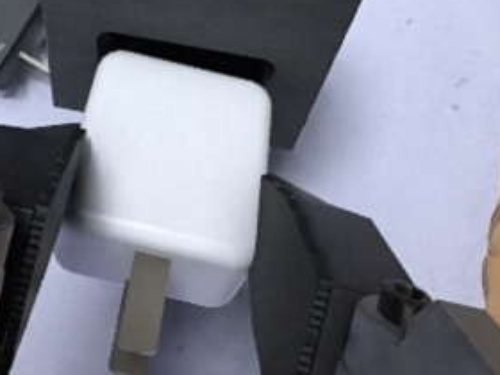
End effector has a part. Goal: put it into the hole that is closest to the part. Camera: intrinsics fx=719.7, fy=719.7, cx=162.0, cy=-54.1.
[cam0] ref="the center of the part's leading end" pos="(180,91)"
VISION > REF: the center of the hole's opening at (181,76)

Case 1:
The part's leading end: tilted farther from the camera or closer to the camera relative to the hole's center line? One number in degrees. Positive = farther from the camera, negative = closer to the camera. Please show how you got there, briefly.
If it were straight, the part would be seen about 61° from end-on
It's seen about 55° from end-on
Its tail end leans 61 - 55 = 6° closer to the camera, so its leading end points farther from the camera
Answer: 6
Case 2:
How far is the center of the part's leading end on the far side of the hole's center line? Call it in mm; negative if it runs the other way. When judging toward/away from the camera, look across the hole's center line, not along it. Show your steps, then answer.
Leading end at (180,91), hole at (181,76)
Gap along the axis ≈ 3.5 mm
Pushed straight in, it lands at (183,76)
Its miss has a component of 0.3 px farther from the camera
Scale that way ≈ 2.39 px/mm
Offset = 0.3 / 2.39 = 0.1 mm
Answer: 0.1
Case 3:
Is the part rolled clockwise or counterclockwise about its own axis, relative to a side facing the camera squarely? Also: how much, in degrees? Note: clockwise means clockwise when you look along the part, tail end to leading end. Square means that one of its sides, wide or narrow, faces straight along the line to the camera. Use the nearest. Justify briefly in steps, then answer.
Across its leading end, its midline runs from (107,73) to (254,109)
Square to the camera, that would run from (106,76) to (255,105)
So it's rolled about 4° clockwise
Answer: 4 degrees clockwise
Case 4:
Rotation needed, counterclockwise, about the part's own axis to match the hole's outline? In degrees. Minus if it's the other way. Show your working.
Across its leading end, its midline runs from (107,73) to (254,109)
Matched to the hole, that would run from (106,77) to (255,105)
So it's rolled about 5° clockwise
Answer: 5
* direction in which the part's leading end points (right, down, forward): [0.17, -0.67, 0.72]
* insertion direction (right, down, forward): [0.17, -0.75, 0.64]
